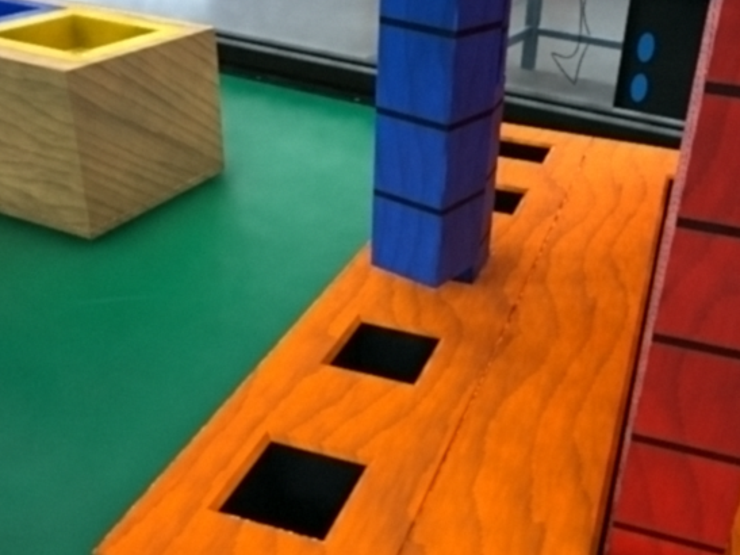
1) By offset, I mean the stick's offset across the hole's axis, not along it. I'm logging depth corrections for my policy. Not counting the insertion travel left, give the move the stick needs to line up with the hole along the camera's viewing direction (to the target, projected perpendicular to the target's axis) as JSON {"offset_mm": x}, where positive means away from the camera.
{"offset_mm": -8.2}
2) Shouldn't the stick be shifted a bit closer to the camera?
Yes
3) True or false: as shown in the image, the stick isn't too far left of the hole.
True
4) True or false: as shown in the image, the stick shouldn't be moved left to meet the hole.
False
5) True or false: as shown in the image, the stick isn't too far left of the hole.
True
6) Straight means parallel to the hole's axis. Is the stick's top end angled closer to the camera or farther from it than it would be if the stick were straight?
It's angled farther from the camera.
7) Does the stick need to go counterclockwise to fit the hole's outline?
Yes
